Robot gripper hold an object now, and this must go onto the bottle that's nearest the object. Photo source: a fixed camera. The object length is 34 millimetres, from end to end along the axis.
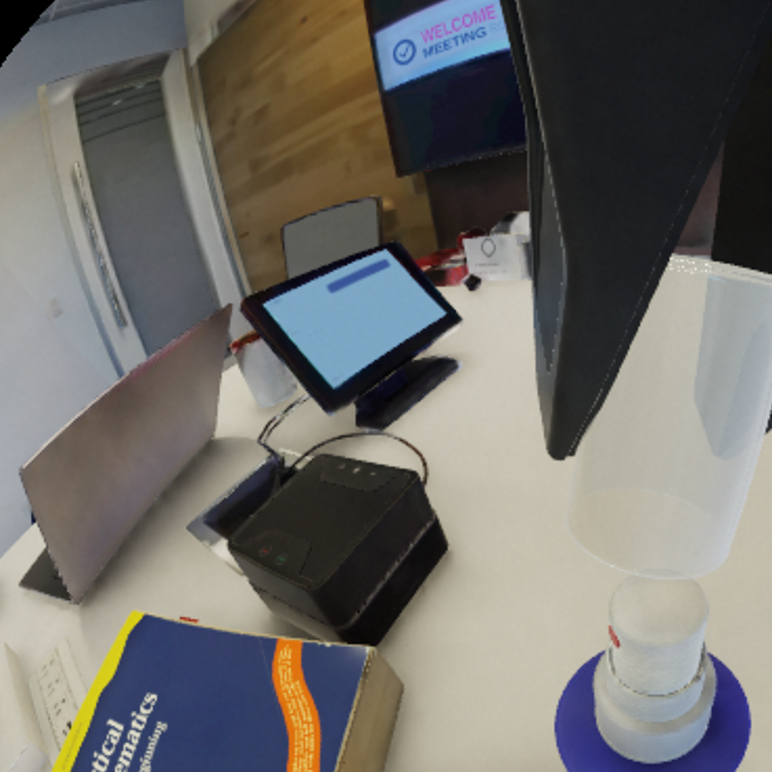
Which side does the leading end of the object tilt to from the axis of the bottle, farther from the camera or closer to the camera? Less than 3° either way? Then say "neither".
closer

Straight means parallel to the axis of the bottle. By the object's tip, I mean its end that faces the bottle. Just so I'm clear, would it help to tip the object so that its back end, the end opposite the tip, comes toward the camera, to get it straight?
Yes

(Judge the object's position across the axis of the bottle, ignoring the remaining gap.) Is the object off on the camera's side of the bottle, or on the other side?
the camera's side

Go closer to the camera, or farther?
Farther.
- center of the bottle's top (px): (658, 604)
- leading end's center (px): (648, 527)
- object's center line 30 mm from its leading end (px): (696, 296)
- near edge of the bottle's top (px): (657, 647)
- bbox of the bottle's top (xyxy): [608, 566, 709, 646]
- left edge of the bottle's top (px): (608, 602)
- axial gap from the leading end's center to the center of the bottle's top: 22.6 mm
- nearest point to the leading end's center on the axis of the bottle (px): (662, 505)
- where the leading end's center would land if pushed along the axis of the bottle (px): (647, 624)
